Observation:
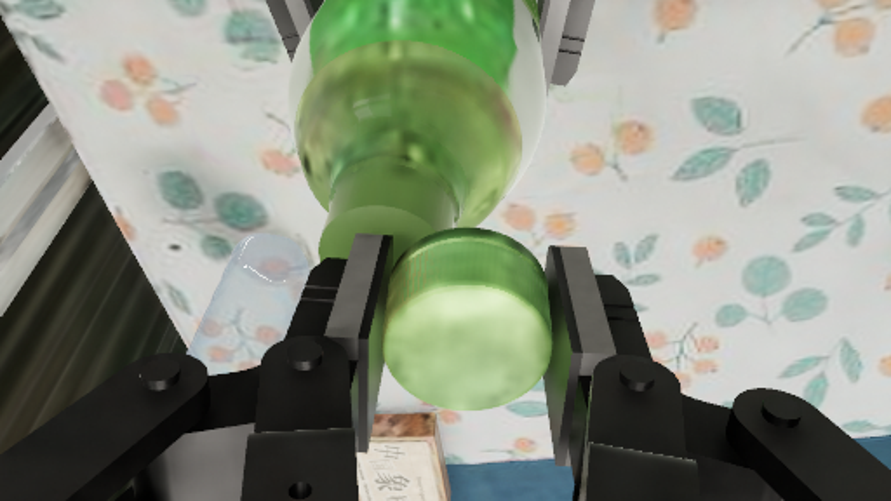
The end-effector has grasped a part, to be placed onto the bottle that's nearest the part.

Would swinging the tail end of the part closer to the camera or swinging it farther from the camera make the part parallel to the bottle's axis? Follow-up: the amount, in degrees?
6 degrees farther

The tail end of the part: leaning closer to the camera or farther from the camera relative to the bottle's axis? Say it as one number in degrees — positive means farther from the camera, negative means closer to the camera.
-6

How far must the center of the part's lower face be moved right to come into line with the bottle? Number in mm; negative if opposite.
-17

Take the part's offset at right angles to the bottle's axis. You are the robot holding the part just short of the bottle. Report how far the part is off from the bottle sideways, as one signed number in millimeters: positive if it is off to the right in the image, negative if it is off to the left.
+17 mm

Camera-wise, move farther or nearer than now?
Nearer
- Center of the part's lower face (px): (467, 293)
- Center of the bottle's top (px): (383, 258)
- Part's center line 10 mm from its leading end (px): (467, 327)
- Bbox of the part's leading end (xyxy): [388, 226, 548, 354]
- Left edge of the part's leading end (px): (388, 282)
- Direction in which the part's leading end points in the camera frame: [0.03, -0.56, 0.83]
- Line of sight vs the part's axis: 37 degrees
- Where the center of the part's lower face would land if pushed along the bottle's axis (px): (469, 277)
